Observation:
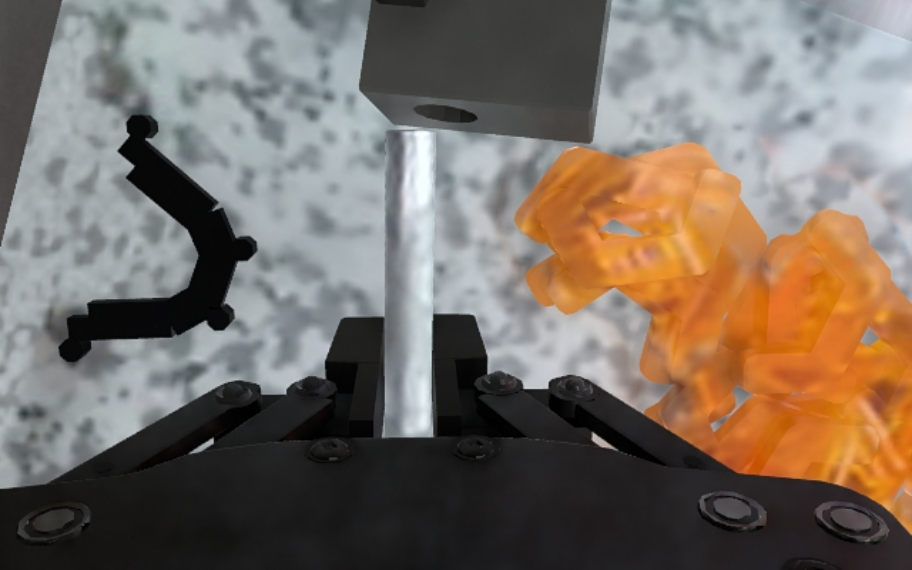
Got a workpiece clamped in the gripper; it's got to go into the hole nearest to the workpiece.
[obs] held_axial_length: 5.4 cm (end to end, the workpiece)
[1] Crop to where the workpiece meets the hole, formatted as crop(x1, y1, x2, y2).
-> crop(260, 40, 550, 330)
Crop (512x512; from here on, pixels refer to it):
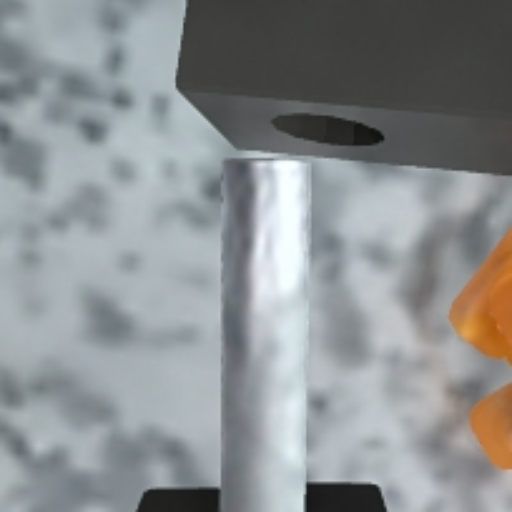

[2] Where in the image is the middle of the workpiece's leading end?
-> (266, 161)

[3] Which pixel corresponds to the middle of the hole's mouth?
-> (327, 130)

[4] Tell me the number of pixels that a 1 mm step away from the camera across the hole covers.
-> 2.7

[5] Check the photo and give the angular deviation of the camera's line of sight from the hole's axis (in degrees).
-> 76°

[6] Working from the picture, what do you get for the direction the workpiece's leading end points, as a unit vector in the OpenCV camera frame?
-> [0.03, -0.97, -0.24]

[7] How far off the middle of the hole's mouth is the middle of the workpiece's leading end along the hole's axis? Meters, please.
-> 0.0035 m

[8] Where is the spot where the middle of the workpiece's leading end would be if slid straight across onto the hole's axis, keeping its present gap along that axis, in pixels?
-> (322, 168)

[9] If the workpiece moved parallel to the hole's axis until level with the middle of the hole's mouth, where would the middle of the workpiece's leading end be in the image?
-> (272, 123)

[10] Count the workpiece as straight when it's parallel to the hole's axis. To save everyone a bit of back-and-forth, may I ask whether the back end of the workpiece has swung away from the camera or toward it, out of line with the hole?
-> Away

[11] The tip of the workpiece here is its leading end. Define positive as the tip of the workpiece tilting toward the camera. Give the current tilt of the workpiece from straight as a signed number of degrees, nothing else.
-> 15

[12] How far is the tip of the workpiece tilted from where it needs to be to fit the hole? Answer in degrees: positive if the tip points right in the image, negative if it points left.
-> -7°

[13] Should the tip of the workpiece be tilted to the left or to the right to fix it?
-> The tip should be tilted to the right.
